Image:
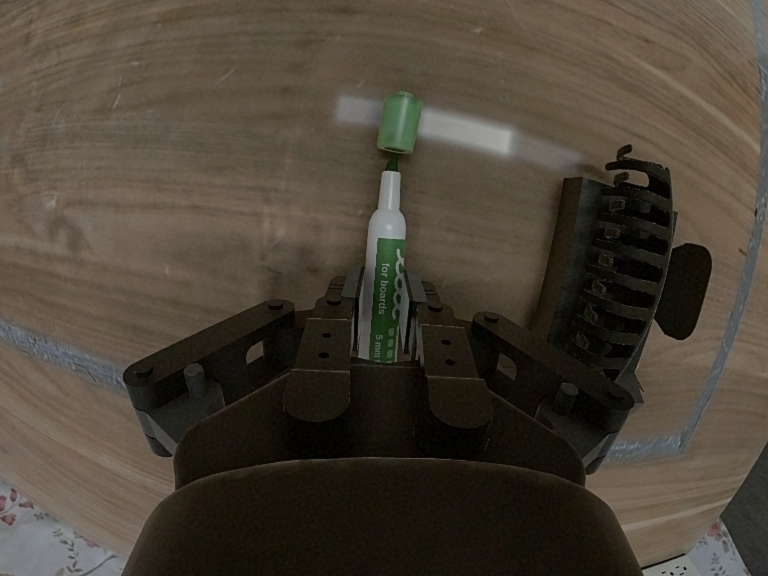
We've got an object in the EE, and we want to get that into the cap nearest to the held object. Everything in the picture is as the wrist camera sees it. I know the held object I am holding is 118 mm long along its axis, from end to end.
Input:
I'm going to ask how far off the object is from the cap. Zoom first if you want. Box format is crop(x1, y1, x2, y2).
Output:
crop(320, 110, 430, 220)
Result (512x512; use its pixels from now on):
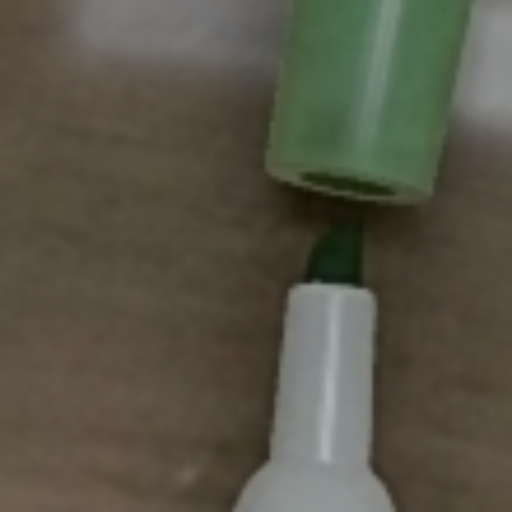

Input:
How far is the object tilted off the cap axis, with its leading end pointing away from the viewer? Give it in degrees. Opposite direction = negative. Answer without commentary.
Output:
4

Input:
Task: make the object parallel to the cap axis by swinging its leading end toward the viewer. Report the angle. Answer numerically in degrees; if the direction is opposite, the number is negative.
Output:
4

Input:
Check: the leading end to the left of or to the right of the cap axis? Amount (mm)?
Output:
Right, 0.5 mm

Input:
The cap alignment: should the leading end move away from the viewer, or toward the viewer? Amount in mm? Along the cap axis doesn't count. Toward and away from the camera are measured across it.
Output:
Hard to tell from this view: somewhere between 0.0 mm and 13.0 mm away. A closer look or another angle would help.

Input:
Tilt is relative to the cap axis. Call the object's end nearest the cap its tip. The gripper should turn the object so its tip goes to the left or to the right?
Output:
So the tip goes to the right.

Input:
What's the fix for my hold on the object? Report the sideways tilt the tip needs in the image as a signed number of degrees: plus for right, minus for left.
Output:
6°

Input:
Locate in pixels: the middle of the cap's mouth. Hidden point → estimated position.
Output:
(347, 184)

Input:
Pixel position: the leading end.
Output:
(346, 221)

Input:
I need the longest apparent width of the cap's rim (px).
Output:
102 px

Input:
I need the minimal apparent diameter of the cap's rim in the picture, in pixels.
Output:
15 px

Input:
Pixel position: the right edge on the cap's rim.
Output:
(398, 194)

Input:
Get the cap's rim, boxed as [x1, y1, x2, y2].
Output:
[297, 172, 397, 196]

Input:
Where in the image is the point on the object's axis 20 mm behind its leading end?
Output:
(330, 433)

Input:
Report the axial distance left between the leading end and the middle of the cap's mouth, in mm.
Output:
3.7 mm

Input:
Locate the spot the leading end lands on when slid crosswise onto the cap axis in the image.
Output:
(340, 222)

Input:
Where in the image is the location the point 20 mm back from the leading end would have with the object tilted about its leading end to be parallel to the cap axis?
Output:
(307, 430)

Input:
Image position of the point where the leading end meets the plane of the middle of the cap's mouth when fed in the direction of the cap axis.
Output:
(353, 183)
